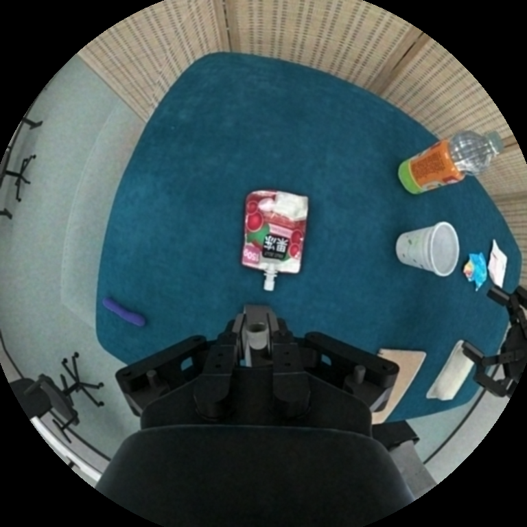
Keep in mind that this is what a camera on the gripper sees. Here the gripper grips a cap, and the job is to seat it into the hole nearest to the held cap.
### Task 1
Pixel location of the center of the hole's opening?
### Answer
(271, 353)
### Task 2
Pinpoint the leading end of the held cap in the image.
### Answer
(258, 345)
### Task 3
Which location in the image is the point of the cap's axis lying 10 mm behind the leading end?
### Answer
(257, 334)
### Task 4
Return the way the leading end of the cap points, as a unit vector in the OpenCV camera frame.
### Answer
[0.06, 0.98, 0.17]
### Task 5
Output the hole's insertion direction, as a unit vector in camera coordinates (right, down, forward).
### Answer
[-0.09, 0.99, 0.08]
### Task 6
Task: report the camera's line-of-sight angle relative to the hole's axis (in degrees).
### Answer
59
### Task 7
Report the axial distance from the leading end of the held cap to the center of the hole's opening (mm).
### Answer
4.7
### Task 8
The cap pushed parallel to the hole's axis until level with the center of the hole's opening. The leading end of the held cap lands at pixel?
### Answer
(257, 349)
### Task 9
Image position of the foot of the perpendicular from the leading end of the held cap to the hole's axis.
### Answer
(272, 349)
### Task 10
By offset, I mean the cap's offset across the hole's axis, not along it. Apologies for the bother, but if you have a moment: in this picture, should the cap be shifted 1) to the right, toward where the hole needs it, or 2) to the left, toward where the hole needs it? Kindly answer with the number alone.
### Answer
1
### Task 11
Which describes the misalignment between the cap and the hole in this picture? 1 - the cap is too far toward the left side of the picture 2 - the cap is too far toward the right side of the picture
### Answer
1
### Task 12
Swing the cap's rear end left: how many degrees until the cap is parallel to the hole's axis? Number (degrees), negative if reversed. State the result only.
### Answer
-8
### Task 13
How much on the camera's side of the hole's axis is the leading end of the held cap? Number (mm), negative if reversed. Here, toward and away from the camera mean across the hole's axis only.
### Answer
-4.1
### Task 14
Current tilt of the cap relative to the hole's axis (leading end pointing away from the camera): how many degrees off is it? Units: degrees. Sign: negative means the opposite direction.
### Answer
+6
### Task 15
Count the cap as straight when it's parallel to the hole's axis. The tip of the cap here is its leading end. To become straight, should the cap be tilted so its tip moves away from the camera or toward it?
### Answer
It should be tilted so its tip moves toward the camera.
